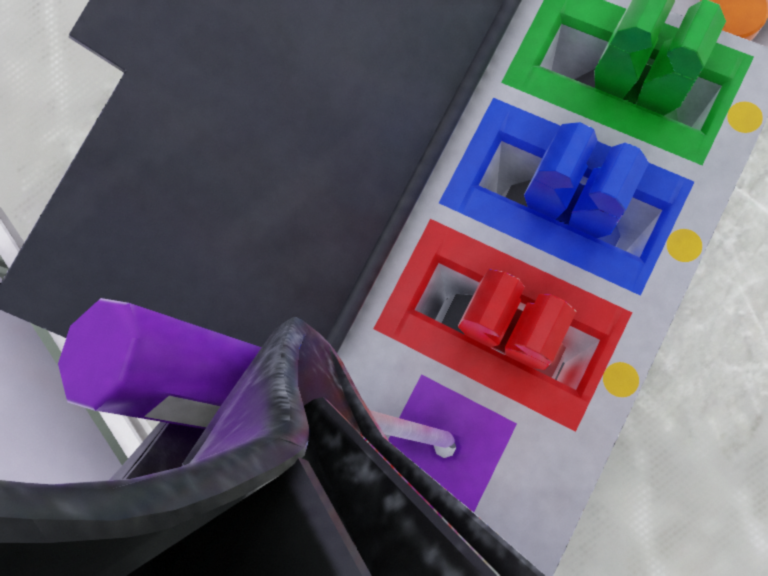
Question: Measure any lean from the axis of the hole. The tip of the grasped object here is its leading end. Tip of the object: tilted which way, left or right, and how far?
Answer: 22° to the right
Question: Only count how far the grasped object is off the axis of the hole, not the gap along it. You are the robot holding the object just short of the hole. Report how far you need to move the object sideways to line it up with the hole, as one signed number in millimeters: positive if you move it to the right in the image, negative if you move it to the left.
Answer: -2.2 mm
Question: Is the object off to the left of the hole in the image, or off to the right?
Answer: It's off to the right.
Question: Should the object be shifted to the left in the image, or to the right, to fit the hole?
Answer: It should be shifted to the left.
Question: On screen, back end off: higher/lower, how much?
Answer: Higher, 7°
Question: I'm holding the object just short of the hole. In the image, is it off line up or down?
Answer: up
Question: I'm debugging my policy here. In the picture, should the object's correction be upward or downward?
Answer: Downward
